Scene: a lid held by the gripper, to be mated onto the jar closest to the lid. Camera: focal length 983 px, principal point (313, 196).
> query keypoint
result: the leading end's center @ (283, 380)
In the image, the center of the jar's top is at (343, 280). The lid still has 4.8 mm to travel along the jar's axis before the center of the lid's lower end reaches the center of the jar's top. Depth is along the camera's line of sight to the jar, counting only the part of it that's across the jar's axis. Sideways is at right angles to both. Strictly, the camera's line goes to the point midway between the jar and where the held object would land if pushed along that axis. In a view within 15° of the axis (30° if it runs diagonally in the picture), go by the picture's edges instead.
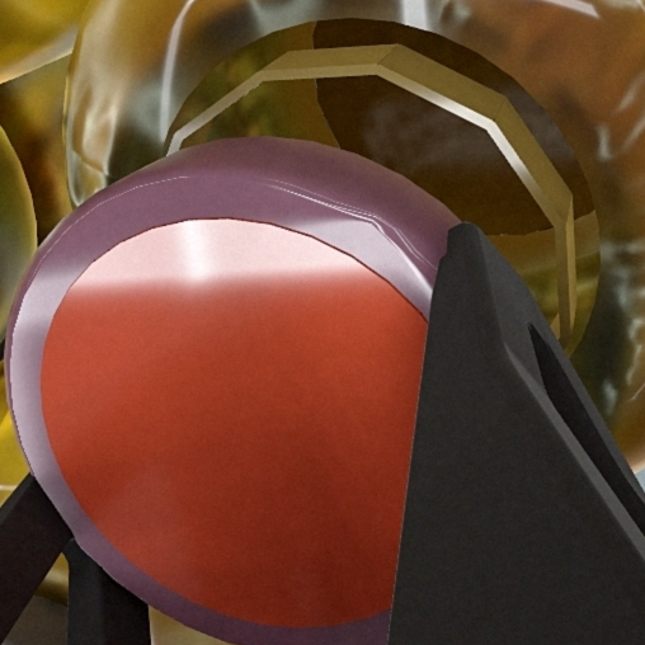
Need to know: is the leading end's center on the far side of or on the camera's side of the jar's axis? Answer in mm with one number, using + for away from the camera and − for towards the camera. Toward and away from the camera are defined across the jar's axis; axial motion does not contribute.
+16.3
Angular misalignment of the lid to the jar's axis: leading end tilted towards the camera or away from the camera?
away
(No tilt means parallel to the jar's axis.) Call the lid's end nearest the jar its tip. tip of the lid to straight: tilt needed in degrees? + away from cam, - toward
-3°
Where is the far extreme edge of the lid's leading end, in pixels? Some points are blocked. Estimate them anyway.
(177, 542)
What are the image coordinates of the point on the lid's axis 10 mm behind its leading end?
(259, 416)
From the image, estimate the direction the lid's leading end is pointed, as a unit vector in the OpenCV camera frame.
[0.28, -0.31, 0.91]
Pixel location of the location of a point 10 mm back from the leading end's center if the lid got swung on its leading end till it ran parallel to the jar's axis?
(258, 419)
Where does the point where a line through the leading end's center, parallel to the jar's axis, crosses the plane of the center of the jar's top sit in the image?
(294, 363)
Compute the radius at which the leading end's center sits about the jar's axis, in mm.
16.4
